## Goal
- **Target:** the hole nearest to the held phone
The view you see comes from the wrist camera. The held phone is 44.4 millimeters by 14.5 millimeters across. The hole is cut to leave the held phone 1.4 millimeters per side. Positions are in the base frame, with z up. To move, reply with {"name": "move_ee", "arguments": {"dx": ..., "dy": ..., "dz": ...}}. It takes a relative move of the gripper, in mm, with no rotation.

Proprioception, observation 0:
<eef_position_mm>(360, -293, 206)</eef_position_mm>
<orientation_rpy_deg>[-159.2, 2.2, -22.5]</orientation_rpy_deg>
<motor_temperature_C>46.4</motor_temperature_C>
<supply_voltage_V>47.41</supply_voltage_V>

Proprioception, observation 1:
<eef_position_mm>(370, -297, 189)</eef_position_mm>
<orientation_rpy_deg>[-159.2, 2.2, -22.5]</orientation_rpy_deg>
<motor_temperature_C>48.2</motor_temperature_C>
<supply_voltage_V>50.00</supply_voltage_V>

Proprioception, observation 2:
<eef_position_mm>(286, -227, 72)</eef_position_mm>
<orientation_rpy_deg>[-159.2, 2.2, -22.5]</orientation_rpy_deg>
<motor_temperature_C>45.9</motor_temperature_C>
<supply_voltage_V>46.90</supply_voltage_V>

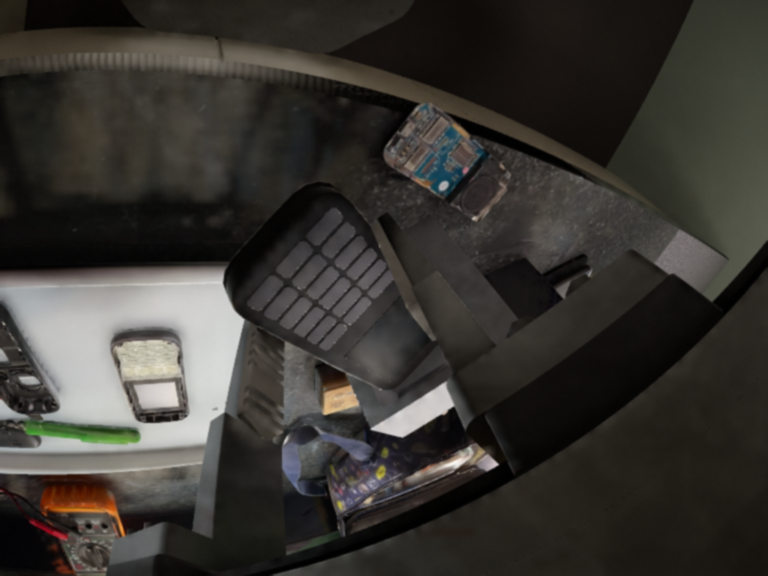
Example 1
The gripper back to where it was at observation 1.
{"name": "move_ee", "arguments": {"dx": 84, "dy": -70, "dz": 117}}
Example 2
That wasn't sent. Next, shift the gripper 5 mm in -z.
{"name": "move_ee", "arguments": {"dx": 0, "dy": 0, "dz": -5}}
